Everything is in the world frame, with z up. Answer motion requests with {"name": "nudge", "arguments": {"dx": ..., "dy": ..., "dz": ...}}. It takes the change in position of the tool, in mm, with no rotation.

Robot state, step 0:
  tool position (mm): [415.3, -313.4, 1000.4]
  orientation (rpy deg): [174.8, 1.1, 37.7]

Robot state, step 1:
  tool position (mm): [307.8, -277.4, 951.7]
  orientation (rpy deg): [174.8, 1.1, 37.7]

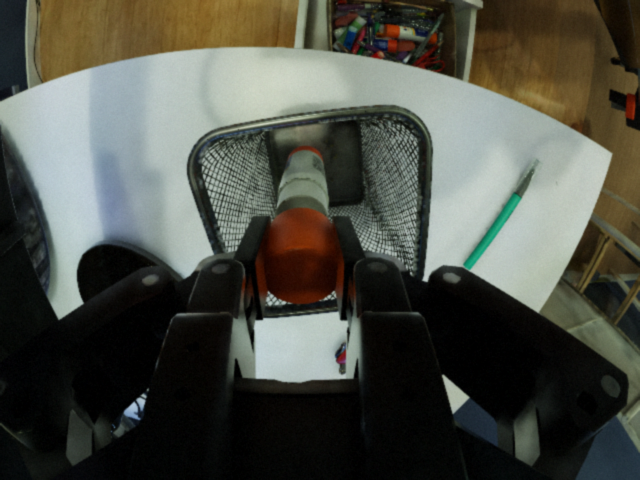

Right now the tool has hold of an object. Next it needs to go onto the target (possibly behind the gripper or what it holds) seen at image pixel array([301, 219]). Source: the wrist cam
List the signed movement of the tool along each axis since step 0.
[-107.5, 36.0, -48.7]
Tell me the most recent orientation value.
[174.8, 1.1, 37.7]
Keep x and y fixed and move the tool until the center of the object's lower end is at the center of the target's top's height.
{"name": "nudge", "arguments": {"dx": 0.0, "dy": 0.0, "dz": -11.8}}
